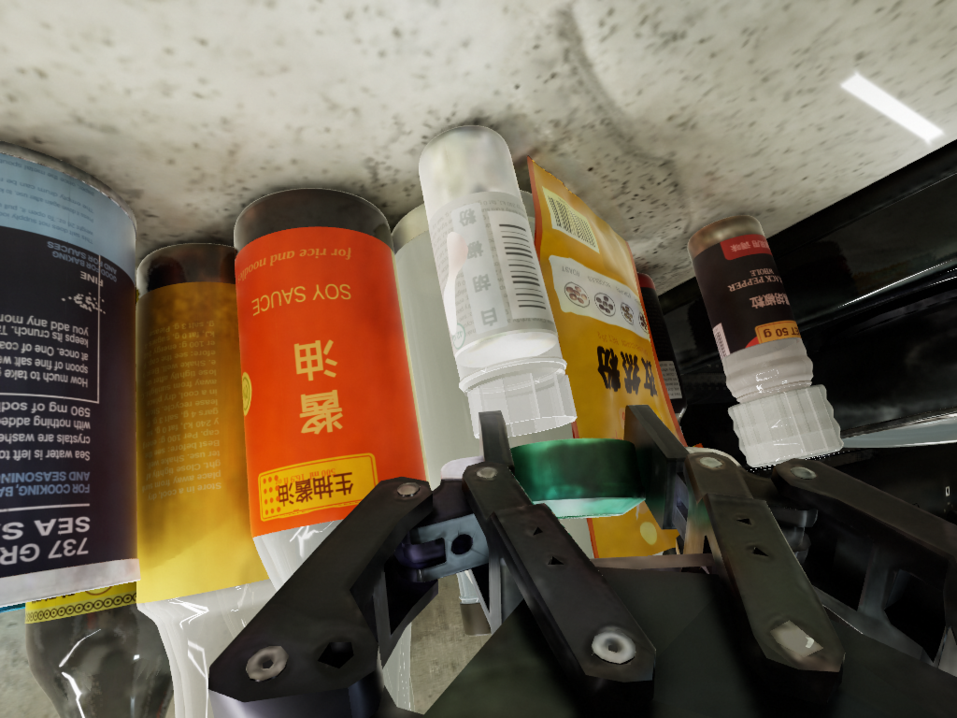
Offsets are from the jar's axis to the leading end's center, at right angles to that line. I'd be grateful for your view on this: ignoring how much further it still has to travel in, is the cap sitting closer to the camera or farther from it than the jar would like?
closer
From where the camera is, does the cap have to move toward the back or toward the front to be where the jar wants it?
back
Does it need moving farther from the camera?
Yes.
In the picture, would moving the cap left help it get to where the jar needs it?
Yes
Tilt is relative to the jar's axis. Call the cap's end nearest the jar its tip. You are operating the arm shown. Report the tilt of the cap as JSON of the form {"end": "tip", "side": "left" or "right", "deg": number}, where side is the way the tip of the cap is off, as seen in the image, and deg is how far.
{"end": "tip", "side": "right", "deg": 7}
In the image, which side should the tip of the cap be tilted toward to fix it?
Left
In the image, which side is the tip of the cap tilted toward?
Right
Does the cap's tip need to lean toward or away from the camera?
It needs to lean toward the camera.
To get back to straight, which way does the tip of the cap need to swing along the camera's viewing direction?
Toward the camera
